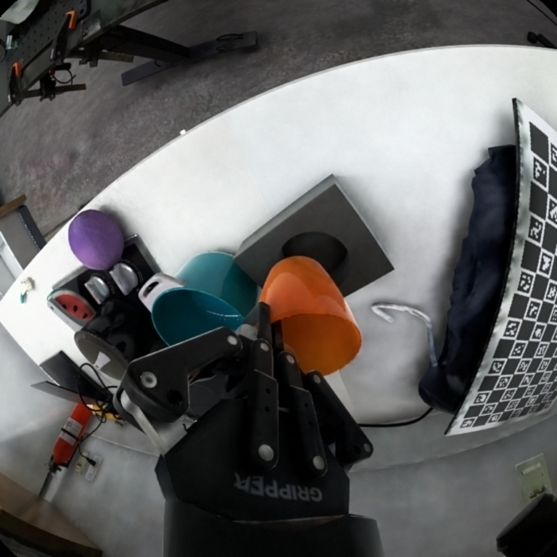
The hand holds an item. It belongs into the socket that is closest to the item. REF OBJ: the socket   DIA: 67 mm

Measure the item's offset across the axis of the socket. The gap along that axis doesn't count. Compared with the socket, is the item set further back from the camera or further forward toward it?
Further back

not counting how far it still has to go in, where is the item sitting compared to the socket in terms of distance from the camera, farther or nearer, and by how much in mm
farther, 9 mm

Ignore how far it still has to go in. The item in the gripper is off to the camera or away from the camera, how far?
Away from the camera, 9 mm.

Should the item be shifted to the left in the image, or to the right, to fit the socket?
It should be shifted to the right.

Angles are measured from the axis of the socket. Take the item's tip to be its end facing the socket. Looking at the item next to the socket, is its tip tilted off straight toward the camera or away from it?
Its tip is tilted off toward the camera.

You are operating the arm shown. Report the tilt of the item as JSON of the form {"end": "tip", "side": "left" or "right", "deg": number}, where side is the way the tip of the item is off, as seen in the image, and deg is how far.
{"end": "tip", "side": "left", "deg": 10}

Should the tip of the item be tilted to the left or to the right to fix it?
The tip should be tilted to the right.
